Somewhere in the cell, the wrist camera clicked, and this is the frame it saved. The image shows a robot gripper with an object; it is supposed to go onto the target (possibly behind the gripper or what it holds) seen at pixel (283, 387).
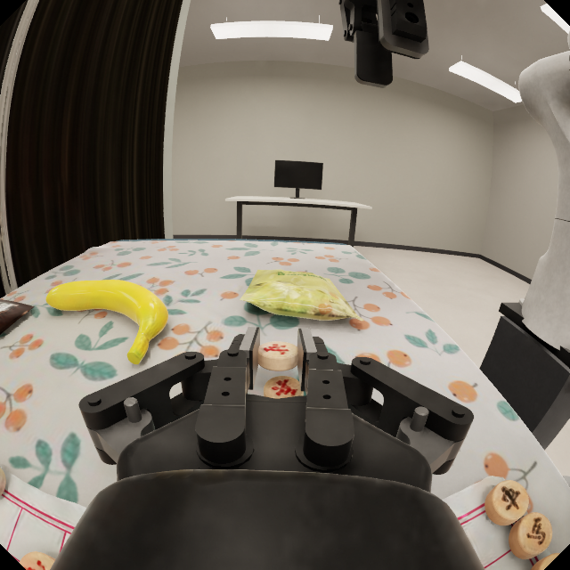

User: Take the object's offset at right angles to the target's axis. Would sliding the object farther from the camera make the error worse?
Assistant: Yes
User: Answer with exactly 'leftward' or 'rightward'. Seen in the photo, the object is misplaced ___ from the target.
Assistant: leftward
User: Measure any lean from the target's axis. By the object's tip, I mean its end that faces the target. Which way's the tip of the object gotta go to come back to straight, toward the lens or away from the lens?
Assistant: Away
